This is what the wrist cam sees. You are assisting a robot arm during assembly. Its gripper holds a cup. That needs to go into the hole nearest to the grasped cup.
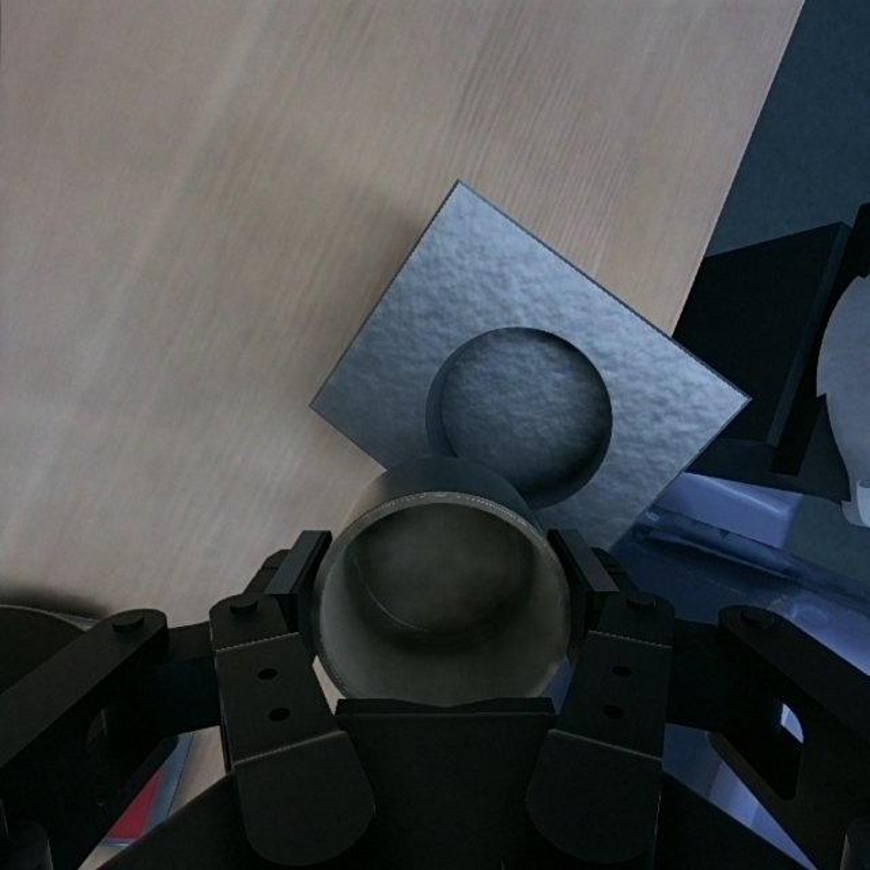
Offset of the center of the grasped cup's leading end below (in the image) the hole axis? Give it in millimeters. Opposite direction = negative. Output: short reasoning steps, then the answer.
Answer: Leading end at (439, 552), hole at (515, 421)
Gap along the axis ≈ 32.1 mm
Pushed straight in, it lands at (462, 515)
Its miss has a component of 97.0 px down in the image
Scale that way ≈ 3.03 px/mm
Offset = 97.0 / 3.03 = 32.0 mm
Answer: 32.0

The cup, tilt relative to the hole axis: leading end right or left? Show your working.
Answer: Leading end at (439, 552)
30 mm back along its center line: (440, 601)
If it were straight, that would be at (408, 602)
The difference has a component of 31.5 px right
At about 4.24 px/mm, that's 31.5 / 4.24 = 7.4 mm
Its tail end leans asin(7.4 / 30) = 14° that way, so its leading end points left
Answer: left

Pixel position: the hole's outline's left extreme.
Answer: (425, 417)

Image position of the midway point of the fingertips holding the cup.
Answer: (439, 568)

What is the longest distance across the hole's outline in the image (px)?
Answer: 188 px

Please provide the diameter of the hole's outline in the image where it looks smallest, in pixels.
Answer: 183 px

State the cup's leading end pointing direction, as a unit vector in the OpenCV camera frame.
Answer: [0.00, -0.18, 0.98]

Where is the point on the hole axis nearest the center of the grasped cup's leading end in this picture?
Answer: (500, 442)
